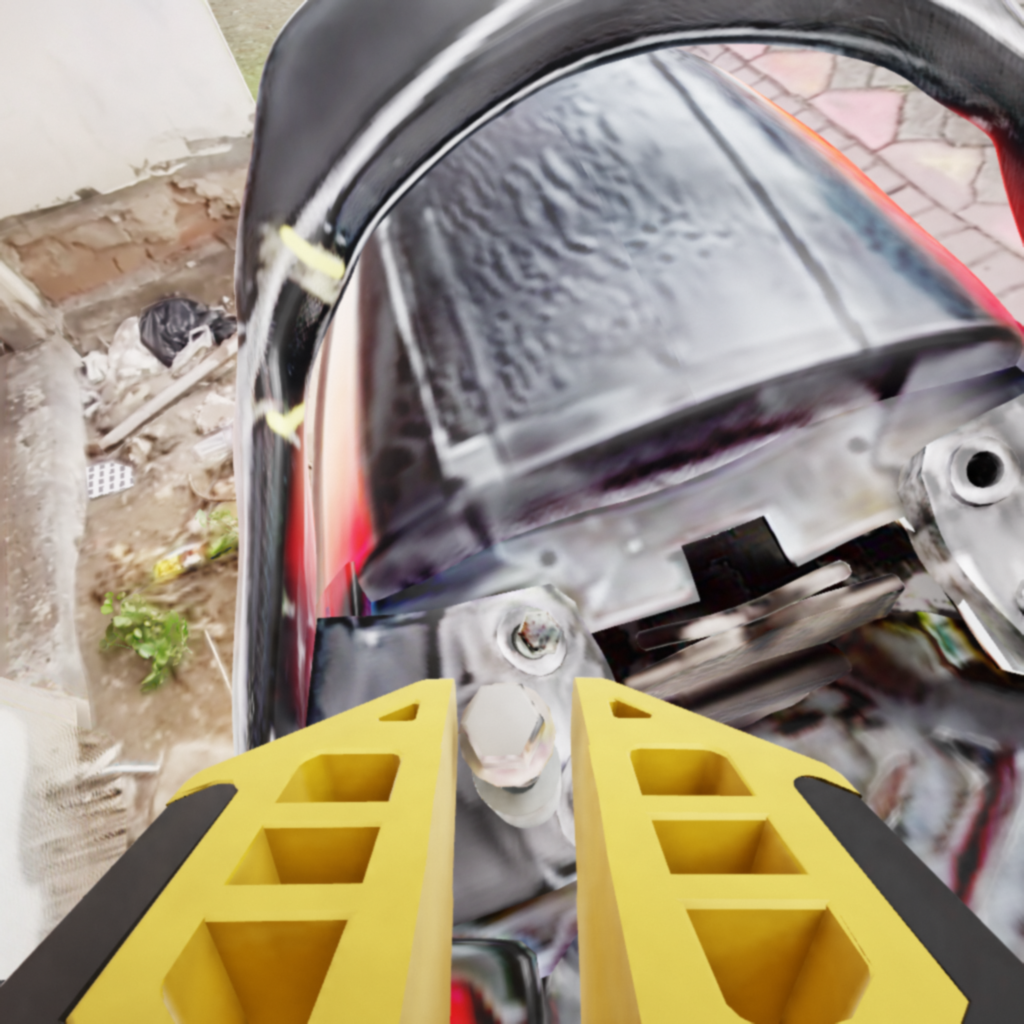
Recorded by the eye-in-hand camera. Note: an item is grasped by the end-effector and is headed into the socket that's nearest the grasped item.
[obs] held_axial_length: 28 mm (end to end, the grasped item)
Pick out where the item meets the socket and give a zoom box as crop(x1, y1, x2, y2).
crop(480, 700, 580, 800)
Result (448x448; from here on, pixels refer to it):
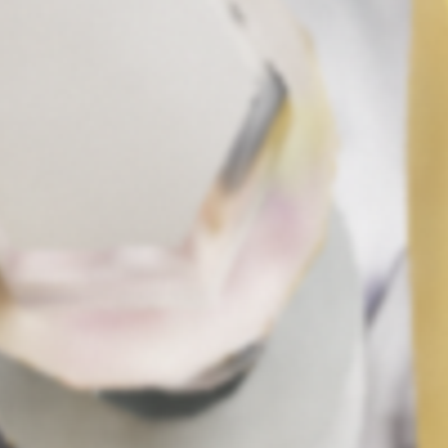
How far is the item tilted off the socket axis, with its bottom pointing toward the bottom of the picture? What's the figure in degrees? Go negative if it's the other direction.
3.0
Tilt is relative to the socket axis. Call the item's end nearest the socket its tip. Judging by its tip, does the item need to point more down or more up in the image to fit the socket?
up
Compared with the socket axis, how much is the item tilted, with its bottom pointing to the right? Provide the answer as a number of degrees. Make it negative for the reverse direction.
2.1
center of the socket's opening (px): (162, 297)
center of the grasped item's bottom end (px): (187, 293)
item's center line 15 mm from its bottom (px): (147, 201)
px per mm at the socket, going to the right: 26.2
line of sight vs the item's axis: 12.0°
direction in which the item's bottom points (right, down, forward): [0.10, 0.53, 0.84]
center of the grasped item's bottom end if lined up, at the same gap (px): (159, 290)
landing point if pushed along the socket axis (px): (190, 300)
